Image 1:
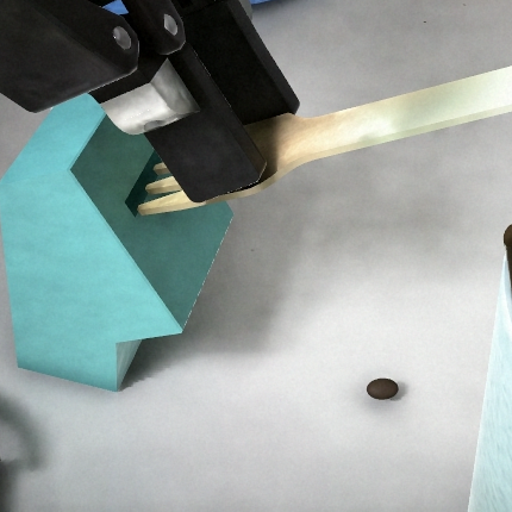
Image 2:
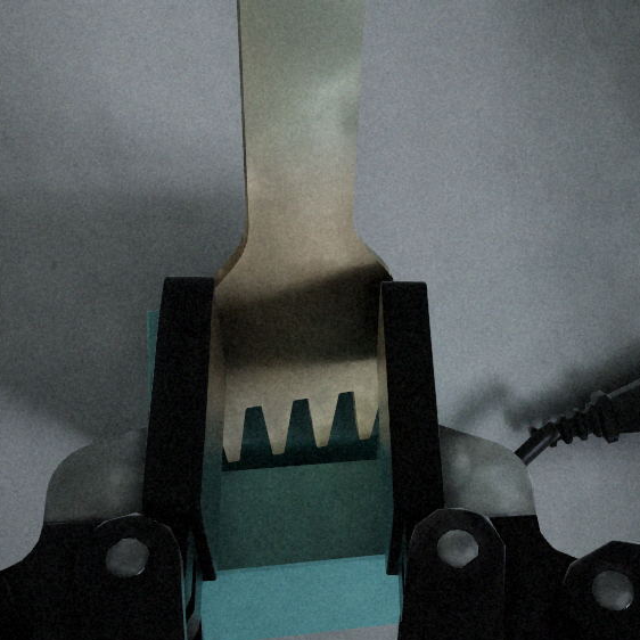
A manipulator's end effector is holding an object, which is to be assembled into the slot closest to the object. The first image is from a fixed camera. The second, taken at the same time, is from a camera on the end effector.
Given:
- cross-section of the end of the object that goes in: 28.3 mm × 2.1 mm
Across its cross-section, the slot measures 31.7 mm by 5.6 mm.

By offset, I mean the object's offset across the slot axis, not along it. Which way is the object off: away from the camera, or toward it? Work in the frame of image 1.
toward

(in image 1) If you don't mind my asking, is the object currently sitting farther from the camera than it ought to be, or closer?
closer

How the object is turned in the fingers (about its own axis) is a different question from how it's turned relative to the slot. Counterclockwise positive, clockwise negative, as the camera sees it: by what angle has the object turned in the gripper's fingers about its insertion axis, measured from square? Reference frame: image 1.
12°

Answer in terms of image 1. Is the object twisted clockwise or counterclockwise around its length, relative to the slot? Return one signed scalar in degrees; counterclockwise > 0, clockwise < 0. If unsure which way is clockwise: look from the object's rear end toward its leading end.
+7

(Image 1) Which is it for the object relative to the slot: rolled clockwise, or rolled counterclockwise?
Counterclockwise

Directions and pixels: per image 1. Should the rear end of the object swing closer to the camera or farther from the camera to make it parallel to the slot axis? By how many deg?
1° farther

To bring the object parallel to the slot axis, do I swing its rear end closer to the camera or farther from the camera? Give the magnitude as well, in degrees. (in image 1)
1° farther

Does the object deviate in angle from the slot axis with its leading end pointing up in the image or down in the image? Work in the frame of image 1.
Down

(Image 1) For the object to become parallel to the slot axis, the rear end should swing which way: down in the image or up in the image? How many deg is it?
2° down

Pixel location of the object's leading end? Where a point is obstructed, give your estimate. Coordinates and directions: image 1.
(151, 179)

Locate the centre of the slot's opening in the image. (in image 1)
(150, 172)

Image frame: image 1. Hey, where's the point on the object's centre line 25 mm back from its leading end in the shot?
(228, 160)

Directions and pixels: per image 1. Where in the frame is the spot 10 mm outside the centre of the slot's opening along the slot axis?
(181, 165)

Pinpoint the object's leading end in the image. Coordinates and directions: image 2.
(299, 445)

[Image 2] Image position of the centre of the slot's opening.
(289, 453)

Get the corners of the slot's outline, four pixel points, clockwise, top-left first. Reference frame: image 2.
(193, 447), (378, 434), (383, 458), (195, 473)

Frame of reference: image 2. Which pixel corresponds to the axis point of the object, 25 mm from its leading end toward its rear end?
(299, 349)

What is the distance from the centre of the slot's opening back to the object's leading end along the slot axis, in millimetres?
0.3

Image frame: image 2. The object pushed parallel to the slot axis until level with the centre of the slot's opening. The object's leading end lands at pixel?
(299, 446)

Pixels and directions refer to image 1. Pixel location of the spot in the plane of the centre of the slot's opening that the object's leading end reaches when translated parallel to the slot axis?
(151, 180)

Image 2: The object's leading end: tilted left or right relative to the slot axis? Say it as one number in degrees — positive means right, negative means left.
0
